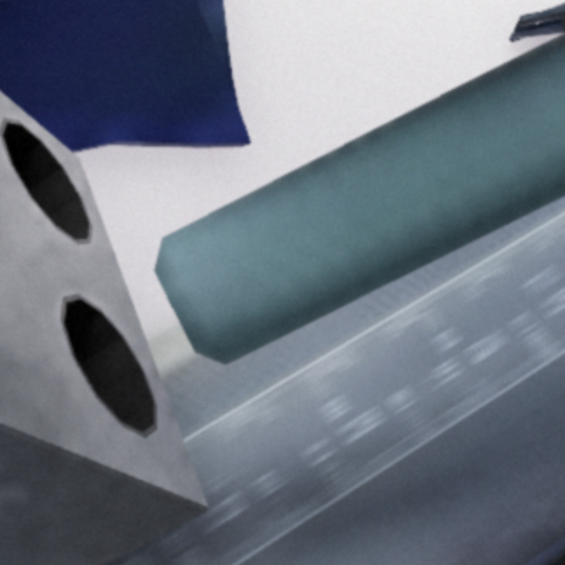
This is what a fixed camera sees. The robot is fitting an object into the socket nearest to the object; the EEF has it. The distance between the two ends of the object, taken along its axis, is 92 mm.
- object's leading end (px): [174, 311]
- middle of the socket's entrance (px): [111, 364]
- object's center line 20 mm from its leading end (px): [319, 239]
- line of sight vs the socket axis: 70°
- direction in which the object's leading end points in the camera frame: [-0.90, 0.44, 0.07]
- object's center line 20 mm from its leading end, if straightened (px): [313, 226]
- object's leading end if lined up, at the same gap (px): [186, 319]
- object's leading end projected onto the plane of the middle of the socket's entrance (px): [97, 358]

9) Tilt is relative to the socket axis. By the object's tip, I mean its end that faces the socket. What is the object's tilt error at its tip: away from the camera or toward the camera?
The tip is off by 15° toward the camera.

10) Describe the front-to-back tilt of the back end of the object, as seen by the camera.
Leaning away from the camera

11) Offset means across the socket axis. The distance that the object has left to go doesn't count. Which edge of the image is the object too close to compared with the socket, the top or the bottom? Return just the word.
top

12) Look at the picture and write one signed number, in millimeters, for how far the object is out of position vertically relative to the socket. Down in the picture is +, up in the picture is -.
-2 mm

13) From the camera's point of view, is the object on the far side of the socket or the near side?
The near side

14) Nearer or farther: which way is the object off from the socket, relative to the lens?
Nearer

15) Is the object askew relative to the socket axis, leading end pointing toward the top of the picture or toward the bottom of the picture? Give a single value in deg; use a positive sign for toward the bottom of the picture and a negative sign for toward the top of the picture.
-5

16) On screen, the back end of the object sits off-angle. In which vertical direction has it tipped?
Down
